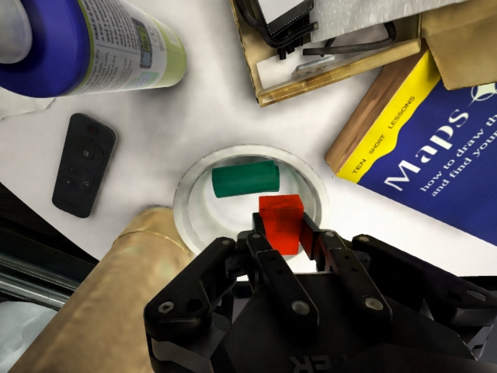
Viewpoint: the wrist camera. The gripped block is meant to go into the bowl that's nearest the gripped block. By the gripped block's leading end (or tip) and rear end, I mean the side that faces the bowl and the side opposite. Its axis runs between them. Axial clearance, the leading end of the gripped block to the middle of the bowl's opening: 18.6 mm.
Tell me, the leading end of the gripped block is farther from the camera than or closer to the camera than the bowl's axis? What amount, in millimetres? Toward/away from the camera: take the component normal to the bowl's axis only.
Closer, 14.6 mm
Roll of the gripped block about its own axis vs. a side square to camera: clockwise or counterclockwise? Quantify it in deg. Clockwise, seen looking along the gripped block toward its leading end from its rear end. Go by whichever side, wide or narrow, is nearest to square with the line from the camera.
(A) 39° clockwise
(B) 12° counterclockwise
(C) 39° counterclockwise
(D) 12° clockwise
D
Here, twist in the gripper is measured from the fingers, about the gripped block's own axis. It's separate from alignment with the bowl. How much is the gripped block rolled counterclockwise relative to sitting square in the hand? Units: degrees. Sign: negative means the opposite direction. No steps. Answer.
2
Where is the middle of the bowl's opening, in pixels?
(250, 220)
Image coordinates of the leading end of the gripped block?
(277, 218)
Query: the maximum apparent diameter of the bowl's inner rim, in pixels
140 px
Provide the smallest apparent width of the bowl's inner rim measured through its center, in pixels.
113 px
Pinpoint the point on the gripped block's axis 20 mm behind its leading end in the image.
(280, 233)
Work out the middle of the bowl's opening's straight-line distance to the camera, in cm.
20.7 cm
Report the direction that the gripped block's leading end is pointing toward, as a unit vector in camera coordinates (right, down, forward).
[0.00, -0.46, 0.89]
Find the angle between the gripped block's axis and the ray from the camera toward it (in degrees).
37°
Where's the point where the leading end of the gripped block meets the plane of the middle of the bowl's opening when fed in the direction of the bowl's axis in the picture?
(275, 206)
